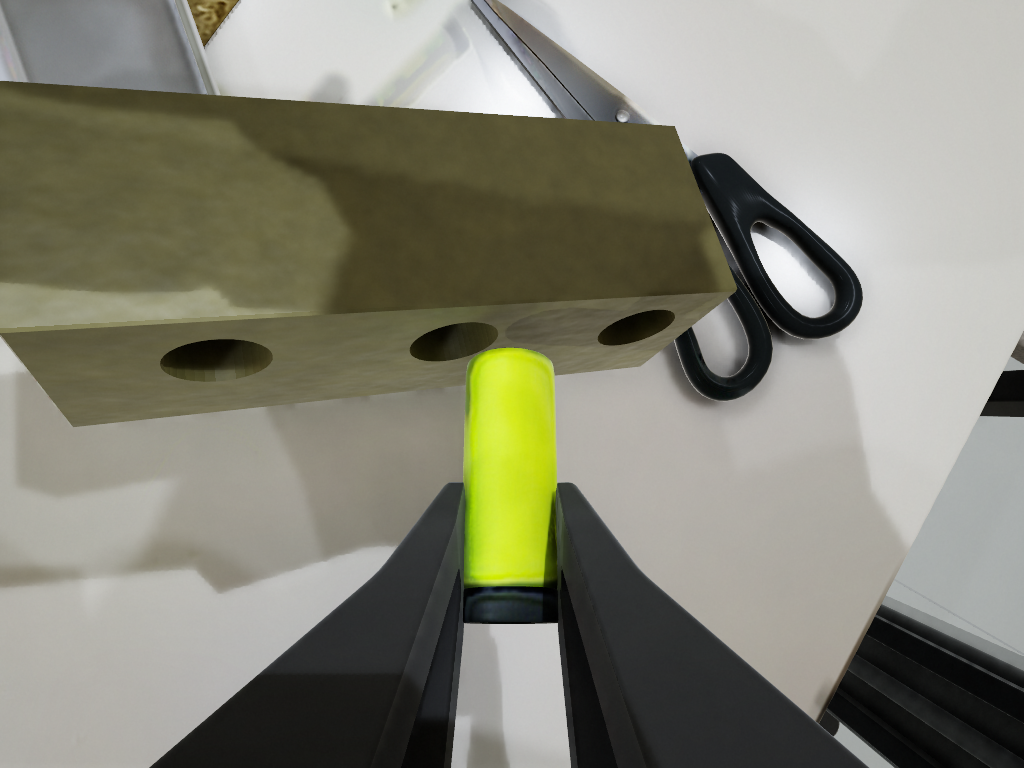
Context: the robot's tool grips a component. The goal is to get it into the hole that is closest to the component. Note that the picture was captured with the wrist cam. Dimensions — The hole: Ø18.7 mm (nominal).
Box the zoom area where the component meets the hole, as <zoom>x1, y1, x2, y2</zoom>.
<zoom>190, 130, 710, 650</zoom>
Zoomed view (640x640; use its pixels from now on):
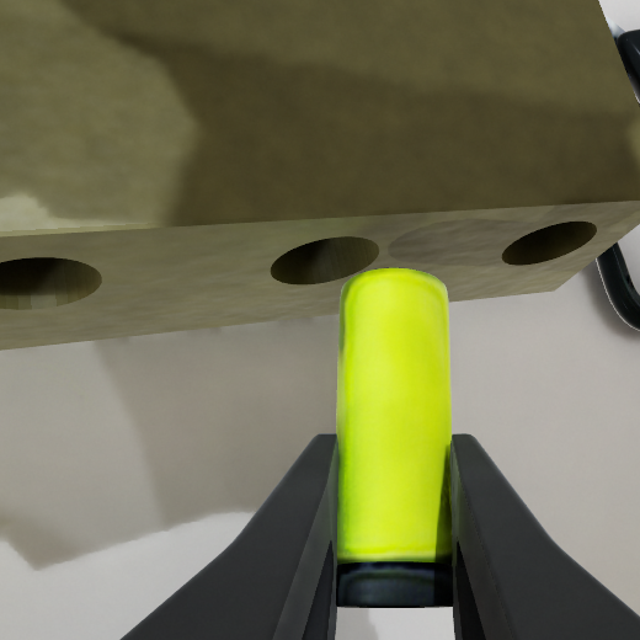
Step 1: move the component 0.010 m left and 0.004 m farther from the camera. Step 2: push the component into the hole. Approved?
Not yet. Swing the component's tail end 13.3° right and 3.4° farther from the camera, pivoting on its leading end. Then make that move, and slide it straight in.
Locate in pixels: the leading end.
(394, 286)
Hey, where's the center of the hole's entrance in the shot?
(325, 262)
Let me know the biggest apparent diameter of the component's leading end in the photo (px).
106 px
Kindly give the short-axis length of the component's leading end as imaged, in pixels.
41 px
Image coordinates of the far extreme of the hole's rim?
(331, 281)
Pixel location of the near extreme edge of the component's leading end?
(391, 264)
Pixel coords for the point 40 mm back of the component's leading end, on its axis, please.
(393, 545)
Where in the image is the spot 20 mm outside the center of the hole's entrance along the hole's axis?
(351, 374)
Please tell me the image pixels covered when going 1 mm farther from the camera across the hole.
2.3
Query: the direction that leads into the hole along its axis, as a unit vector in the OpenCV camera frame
[-0.23, -0.92, 0.31]
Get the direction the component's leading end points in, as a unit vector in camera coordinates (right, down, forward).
[0.00, -0.93, 0.36]
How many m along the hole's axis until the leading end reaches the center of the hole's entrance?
0.009 m
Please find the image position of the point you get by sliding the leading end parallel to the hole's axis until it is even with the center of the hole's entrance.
(381, 238)
